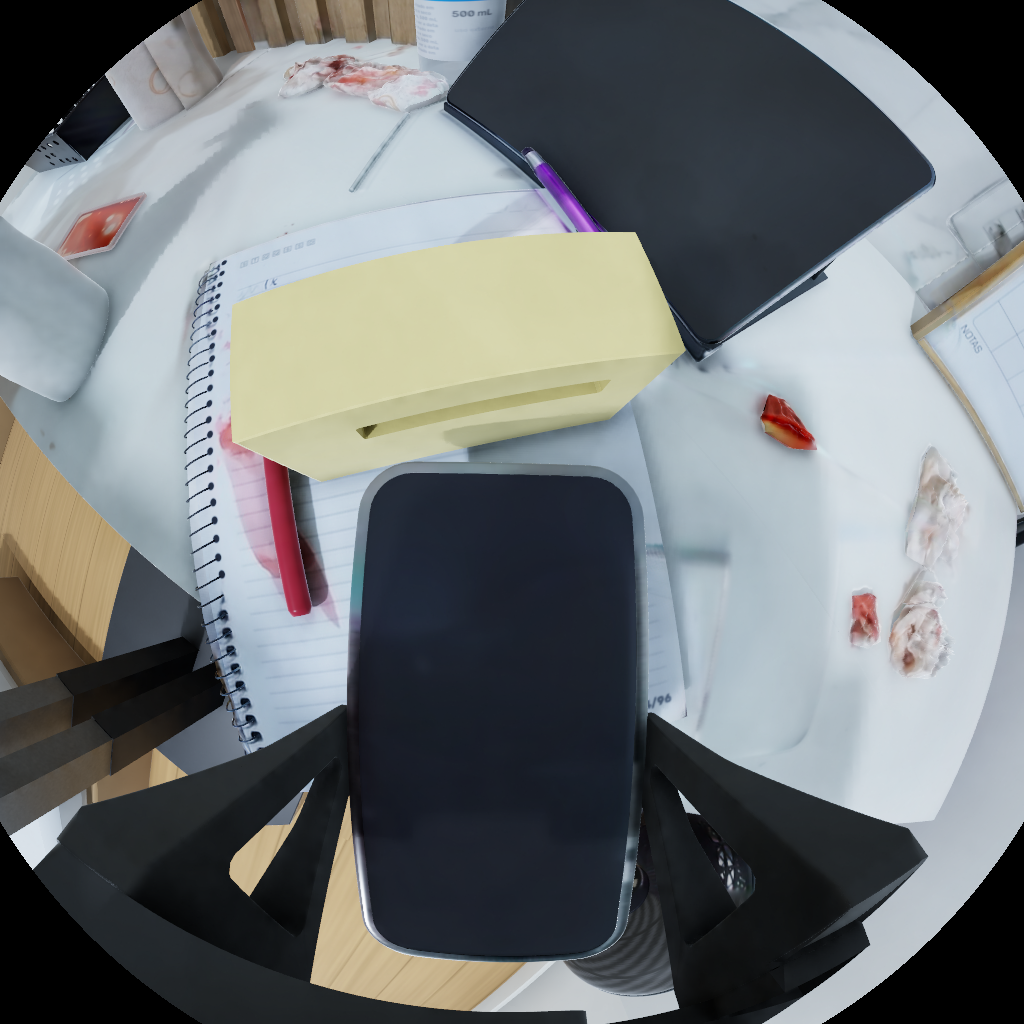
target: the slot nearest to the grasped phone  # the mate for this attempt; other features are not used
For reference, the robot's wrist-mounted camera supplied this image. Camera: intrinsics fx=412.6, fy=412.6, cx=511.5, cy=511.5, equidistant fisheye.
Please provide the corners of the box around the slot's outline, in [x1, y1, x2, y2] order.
[354, 379, 612, 439]

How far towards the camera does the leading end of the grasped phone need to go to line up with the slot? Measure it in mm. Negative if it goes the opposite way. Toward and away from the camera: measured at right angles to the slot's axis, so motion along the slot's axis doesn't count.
-4.6

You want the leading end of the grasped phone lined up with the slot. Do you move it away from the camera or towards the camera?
away

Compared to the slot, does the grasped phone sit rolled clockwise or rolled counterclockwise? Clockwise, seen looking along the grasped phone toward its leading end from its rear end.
counterclockwise

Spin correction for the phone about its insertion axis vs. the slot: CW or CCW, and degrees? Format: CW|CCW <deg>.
CW 3

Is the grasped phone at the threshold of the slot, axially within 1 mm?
no

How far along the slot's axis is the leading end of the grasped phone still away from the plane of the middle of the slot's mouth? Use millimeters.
20.4 mm

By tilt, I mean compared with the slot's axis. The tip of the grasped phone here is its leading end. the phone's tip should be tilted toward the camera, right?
yes

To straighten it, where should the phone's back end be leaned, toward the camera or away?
It should be leaned away from the camera.

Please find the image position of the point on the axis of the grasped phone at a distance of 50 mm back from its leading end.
x=497, y=652

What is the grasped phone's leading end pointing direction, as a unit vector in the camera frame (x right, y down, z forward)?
[0.02, -0.96, 0.27]

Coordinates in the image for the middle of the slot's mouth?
x=486, y=406

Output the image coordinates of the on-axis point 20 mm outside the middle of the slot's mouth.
x=501, y=469

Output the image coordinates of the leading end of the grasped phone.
x=501, y=468

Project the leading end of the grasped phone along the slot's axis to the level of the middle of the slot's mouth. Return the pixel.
x=486, y=401

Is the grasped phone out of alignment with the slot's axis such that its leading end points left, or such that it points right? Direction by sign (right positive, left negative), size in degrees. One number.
14

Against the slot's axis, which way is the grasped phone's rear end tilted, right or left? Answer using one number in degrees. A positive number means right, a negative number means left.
-14
